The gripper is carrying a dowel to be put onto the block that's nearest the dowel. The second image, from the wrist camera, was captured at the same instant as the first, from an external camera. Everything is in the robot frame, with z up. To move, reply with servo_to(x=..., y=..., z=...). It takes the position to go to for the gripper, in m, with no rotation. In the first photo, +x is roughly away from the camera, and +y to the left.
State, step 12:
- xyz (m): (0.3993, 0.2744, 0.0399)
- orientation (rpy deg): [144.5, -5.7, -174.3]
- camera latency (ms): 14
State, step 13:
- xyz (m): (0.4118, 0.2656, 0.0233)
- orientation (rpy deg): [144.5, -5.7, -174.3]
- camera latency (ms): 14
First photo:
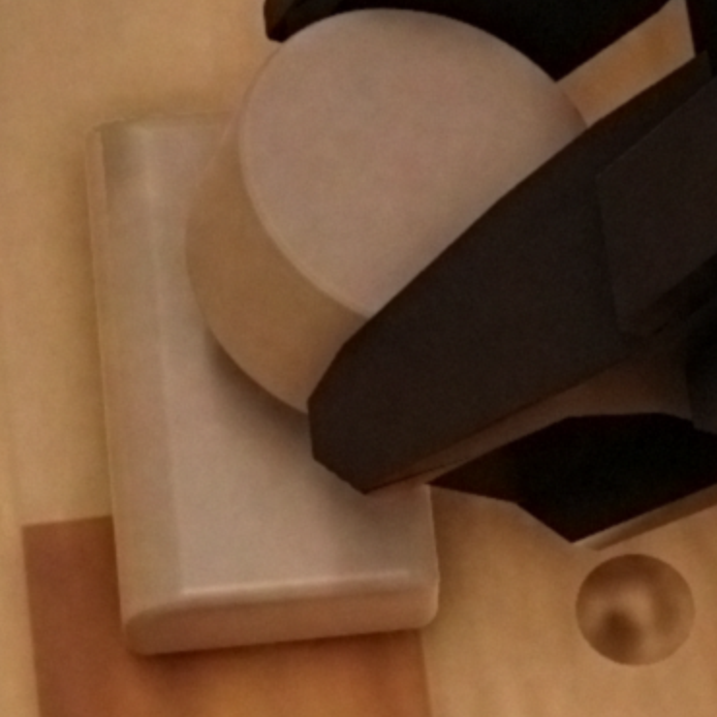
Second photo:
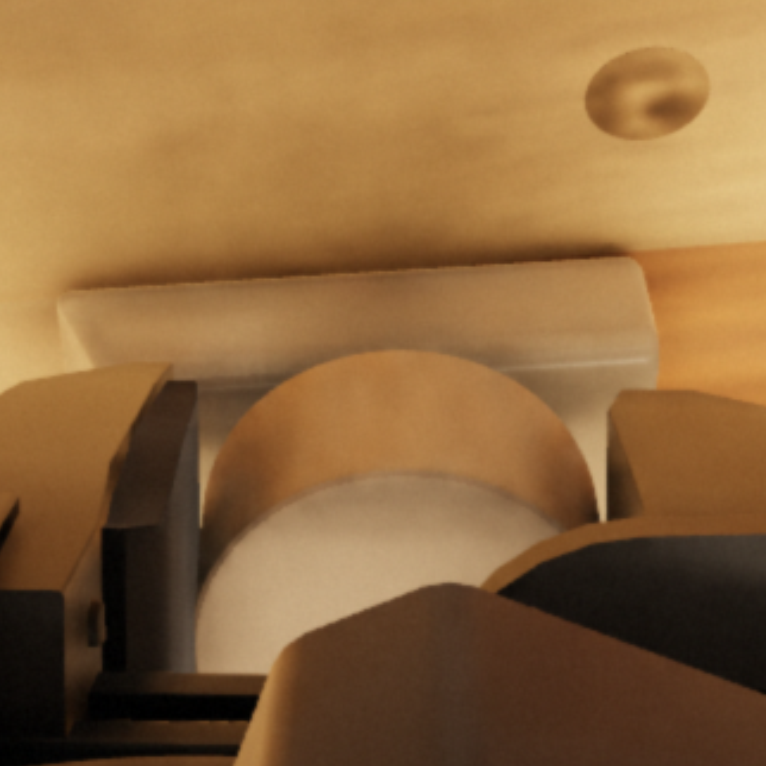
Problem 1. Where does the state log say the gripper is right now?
(0.4118, 0.2656, 0.0233)

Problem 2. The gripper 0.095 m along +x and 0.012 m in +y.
servo_to(x=0.5068, y=0.2776, z=0.0233)

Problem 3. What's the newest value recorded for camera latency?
14 ms

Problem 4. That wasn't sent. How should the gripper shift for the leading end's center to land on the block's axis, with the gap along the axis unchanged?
servo_to(x=0.4111, y=0.2728, z=0.0233)

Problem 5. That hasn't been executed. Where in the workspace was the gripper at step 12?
(0.3993, 0.2744, 0.0399)
